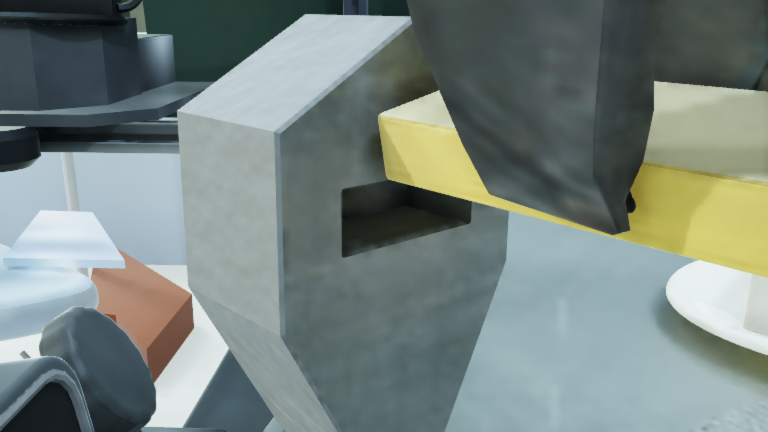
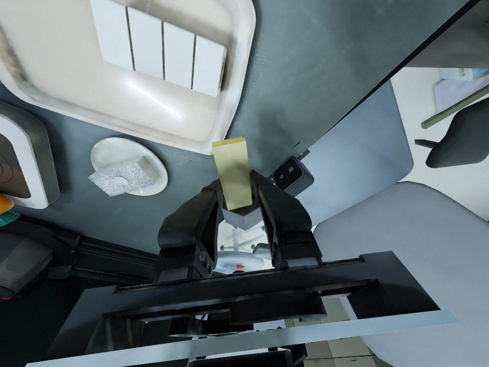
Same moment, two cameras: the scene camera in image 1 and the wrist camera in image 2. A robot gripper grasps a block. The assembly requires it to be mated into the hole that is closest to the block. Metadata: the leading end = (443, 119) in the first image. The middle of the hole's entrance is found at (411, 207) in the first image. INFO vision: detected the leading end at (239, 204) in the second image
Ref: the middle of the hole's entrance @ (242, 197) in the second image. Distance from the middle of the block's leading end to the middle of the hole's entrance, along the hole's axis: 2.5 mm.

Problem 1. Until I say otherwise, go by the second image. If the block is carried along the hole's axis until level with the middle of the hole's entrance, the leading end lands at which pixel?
(239, 206)
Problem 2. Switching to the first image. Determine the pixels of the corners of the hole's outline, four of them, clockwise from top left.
(341, 189), (473, 163), (470, 223), (341, 258)
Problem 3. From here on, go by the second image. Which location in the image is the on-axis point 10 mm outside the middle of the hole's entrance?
(242, 191)
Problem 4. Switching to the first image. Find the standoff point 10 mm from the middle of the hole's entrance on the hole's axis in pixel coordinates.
(457, 220)
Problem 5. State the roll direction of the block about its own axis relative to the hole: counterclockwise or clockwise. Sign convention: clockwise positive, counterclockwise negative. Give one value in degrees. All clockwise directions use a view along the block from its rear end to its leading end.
-12
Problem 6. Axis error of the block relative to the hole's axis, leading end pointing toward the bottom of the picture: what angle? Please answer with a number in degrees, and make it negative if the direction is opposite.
-1
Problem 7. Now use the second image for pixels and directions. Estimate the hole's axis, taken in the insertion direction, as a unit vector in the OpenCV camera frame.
[0.10, 0.77, 0.63]
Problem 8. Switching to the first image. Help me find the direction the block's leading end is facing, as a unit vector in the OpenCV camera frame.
[-0.68, -0.21, 0.71]
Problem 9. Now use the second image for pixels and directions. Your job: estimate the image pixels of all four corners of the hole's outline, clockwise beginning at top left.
(231, 195), (254, 193), (255, 199), (231, 201)
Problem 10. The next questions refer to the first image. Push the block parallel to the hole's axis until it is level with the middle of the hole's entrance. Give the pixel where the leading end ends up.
(432, 117)
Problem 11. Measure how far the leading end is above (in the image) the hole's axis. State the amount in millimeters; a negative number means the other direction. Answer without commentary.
14.9
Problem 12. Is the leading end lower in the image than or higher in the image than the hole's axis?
higher
